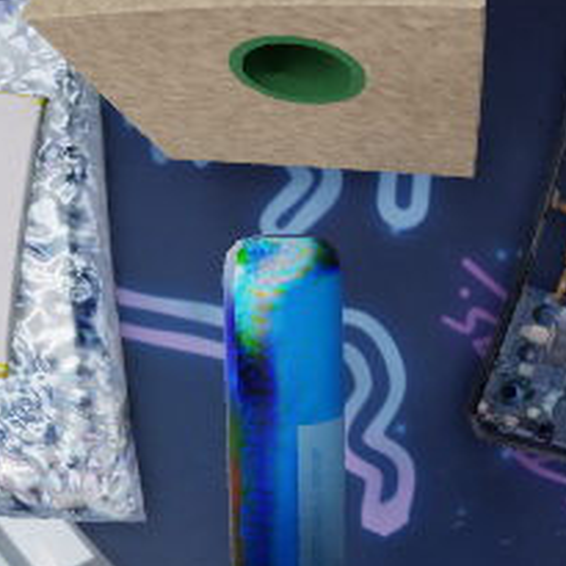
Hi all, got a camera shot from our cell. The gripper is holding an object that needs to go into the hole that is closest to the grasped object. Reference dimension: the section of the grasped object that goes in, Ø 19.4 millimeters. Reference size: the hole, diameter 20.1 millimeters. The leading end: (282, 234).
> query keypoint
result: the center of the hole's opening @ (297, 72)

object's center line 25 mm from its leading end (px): (284, 386)
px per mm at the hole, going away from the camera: 2.6
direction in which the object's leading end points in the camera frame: [-0.01, -1.00, 0.09]
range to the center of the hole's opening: 11.5 cm
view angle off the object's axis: 87 degrees
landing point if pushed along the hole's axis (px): (308, 74)

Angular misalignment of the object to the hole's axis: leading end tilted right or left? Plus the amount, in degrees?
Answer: 10 degrees left

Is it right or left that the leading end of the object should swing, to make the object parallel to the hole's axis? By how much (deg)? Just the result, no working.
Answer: 10 degrees right

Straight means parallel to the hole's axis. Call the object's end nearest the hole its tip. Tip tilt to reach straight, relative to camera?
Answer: 11° away from the camera.
